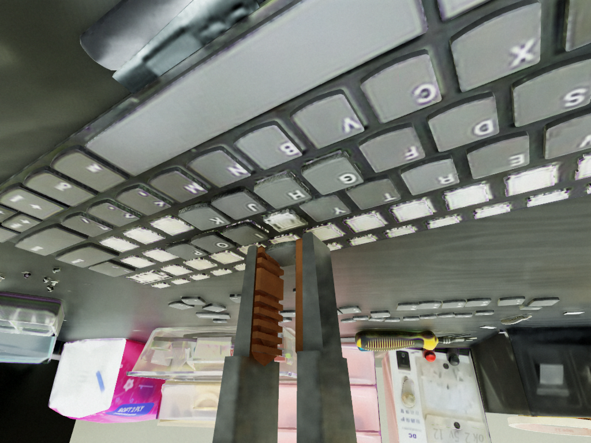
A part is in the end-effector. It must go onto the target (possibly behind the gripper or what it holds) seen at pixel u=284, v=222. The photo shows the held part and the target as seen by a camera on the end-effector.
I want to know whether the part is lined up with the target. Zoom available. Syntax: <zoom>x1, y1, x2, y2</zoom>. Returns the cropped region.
<zoom>230, 180, 340, 290</zoom>
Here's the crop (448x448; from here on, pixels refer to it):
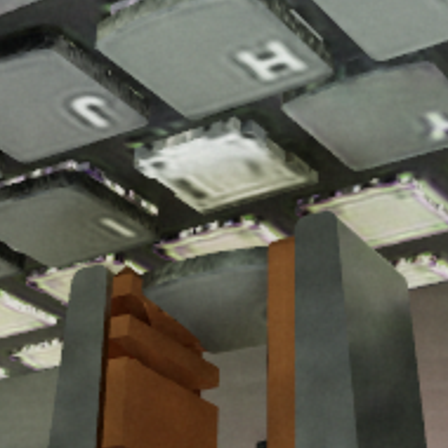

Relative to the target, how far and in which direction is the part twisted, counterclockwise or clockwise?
It's twisted 5.1° clockwise.

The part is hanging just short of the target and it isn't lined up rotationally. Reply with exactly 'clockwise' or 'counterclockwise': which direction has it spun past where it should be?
clockwise

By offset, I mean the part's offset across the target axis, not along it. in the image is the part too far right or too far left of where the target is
too far right

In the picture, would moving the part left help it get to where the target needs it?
Yes

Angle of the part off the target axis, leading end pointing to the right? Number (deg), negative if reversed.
1.5

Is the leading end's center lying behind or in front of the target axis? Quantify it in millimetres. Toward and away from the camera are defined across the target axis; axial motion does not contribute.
in front, 0.3 mm

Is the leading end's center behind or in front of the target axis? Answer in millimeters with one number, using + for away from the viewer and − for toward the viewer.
-0.3

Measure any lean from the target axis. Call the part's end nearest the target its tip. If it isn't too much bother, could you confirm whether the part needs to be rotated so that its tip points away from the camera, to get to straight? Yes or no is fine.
No

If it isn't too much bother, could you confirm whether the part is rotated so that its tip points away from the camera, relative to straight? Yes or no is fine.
Yes
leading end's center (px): (243, 291)
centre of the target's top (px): (222, 172)
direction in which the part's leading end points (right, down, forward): [0.04, -0.84, 0.54]
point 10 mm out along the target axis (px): (218, 264)
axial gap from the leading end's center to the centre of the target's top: 12.8 mm
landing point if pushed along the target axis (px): (246, 171)
